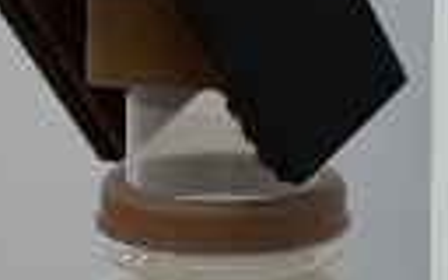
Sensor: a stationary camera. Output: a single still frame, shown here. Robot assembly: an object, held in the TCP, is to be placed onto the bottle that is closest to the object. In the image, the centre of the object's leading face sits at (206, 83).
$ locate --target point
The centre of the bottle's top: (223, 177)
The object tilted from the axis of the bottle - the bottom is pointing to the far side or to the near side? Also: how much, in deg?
near side, 8°
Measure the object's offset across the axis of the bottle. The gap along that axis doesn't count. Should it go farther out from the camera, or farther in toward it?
Farther in toward the camera, 3.4 mm.
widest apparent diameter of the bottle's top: 243 px
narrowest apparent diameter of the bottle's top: 56 px
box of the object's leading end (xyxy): [86, 77, 326, 90]
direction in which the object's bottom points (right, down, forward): [-0.01, 1.00, 0.07]
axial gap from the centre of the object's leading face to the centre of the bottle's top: 12.3 mm
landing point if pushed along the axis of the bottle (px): (206, 171)
